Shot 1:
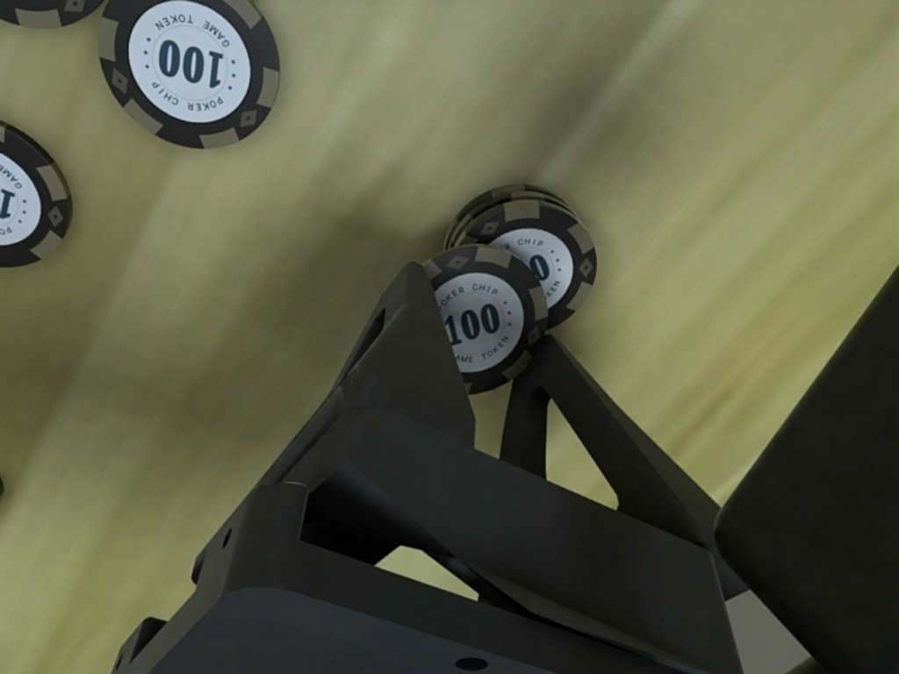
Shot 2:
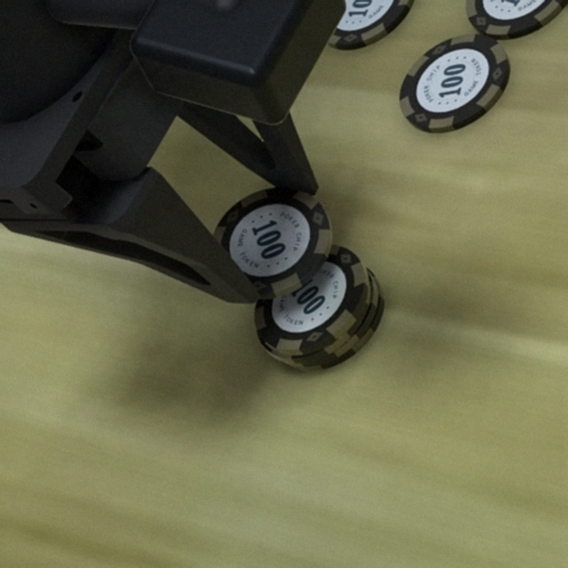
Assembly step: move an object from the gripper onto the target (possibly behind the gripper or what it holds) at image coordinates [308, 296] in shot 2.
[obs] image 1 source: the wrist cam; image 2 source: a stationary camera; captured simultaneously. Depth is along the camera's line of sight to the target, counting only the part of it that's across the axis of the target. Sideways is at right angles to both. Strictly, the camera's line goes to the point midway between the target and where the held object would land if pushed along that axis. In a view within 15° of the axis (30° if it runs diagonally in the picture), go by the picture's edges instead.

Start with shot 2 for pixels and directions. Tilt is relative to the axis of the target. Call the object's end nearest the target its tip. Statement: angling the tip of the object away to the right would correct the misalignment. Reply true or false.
true

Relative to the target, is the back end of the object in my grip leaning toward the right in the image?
Yes

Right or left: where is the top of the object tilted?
right

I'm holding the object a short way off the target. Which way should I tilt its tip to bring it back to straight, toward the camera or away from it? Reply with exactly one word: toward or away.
toward

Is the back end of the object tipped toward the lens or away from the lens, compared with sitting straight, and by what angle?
Toward the lens, 12°

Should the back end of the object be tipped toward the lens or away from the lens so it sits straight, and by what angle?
Away from the lens, 12°

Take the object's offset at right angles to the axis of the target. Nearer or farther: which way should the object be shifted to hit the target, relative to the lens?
Nearer

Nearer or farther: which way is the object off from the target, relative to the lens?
Farther
